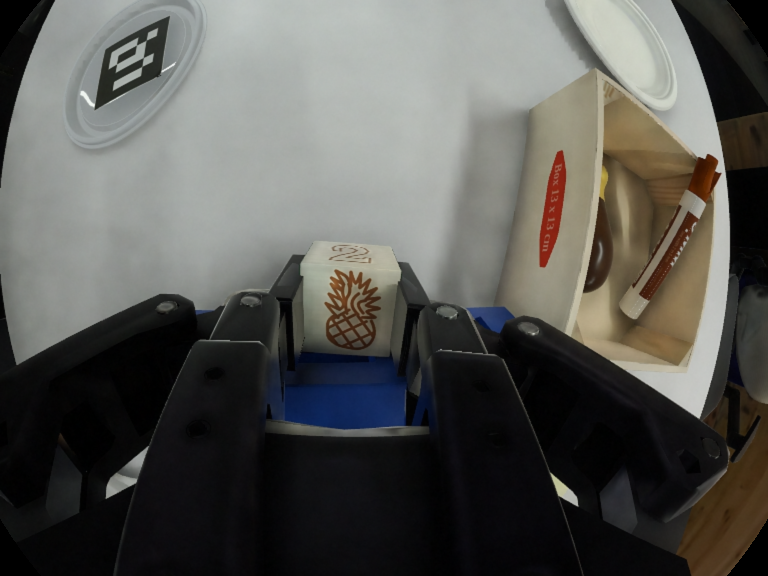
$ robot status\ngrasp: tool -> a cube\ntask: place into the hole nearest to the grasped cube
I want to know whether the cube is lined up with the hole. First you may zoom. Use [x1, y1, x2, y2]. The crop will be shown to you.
[210, 230, 420, 440]
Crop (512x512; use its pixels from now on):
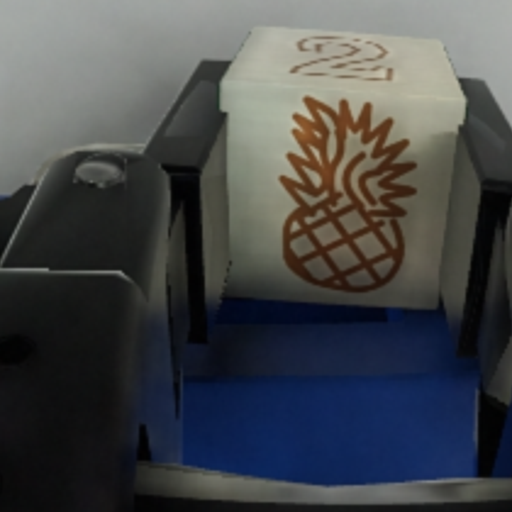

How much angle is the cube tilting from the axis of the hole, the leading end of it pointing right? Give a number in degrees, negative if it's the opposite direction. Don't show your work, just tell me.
-4

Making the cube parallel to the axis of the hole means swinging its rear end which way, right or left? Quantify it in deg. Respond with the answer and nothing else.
Left, 4°

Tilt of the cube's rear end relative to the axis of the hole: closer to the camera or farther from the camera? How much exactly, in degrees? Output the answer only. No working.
Farther, 2°

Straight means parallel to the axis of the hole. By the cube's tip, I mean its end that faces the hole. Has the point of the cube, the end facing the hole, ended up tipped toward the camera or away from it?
Toward the camera

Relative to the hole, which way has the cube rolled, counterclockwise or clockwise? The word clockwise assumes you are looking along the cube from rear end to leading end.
Clockwise

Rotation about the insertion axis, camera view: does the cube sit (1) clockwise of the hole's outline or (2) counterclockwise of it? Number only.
1

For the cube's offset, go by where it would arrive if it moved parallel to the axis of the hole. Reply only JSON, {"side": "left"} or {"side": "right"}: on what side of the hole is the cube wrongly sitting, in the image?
{"side": "right"}

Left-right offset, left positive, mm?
-5.9 mm

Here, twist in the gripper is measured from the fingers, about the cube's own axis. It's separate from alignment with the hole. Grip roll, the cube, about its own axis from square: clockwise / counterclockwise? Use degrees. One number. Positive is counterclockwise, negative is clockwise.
-1
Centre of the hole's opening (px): (292, 262)
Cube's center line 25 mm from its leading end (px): (343, 88)
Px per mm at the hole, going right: 6.7
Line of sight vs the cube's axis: 60°
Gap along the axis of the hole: 1.7 mm
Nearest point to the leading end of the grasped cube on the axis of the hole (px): (292, 252)
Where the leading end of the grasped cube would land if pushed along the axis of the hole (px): (332, 259)
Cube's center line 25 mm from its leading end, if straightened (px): (330, 90)
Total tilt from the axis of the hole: 4°
